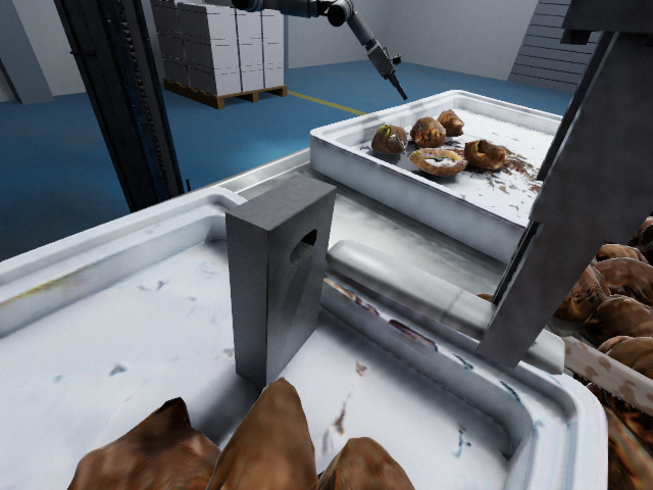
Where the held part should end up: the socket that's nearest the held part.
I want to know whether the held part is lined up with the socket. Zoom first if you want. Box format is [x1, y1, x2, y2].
[230, 100, 510, 380]
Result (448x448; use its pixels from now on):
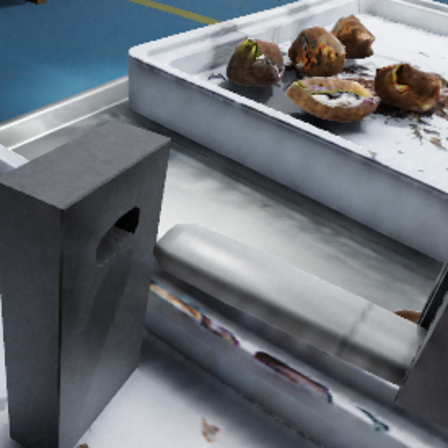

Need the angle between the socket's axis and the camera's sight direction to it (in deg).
66 degrees

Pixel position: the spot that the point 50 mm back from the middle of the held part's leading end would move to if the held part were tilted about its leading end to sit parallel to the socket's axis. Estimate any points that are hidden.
(330, 307)

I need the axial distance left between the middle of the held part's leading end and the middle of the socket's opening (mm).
11 mm

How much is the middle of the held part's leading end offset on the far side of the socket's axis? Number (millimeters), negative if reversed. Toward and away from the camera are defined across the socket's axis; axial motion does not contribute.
6

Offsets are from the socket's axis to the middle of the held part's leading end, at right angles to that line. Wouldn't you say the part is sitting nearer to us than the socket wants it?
No

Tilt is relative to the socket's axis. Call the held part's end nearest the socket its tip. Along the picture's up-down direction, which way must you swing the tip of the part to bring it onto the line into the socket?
Downward

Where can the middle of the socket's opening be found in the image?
(118, 235)

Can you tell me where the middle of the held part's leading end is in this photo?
(163, 237)

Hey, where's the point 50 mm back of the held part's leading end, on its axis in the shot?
(325, 316)

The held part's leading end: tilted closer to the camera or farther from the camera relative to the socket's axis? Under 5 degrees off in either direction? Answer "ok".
ok

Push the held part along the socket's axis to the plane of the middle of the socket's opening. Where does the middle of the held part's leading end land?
(132, 225)
